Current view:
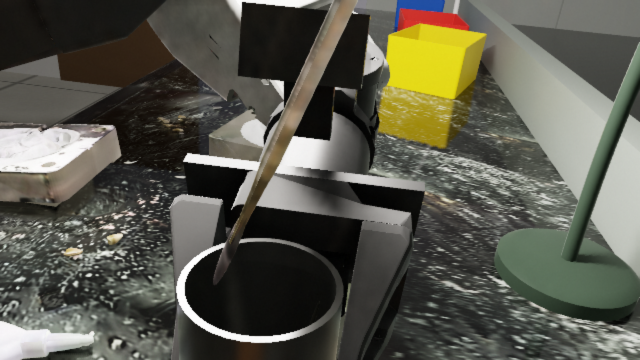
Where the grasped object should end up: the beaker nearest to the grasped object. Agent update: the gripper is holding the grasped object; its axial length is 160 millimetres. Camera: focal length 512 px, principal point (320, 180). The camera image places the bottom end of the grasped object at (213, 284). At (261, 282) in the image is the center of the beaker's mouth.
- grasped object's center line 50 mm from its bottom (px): (280, 136)
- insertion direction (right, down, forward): [-0.08, 0.90, 0.44]
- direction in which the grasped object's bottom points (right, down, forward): [-0.41, 0.77, 0.49]
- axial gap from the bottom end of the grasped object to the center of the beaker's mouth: 0.5 mm
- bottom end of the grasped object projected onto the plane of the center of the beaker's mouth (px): (213, 285)
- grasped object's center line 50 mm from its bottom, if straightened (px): (211, 109)
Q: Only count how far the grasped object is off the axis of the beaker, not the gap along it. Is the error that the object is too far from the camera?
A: No
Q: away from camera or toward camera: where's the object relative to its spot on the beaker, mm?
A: toward camera, 0.9 mm
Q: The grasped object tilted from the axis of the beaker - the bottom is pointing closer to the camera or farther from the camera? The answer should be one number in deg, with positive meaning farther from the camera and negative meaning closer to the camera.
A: +9
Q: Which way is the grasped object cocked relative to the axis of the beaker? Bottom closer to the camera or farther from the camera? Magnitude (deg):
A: farther, 9 degrees
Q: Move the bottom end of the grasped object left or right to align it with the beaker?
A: right
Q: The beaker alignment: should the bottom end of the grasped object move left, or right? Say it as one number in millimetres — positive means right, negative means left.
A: +13.3
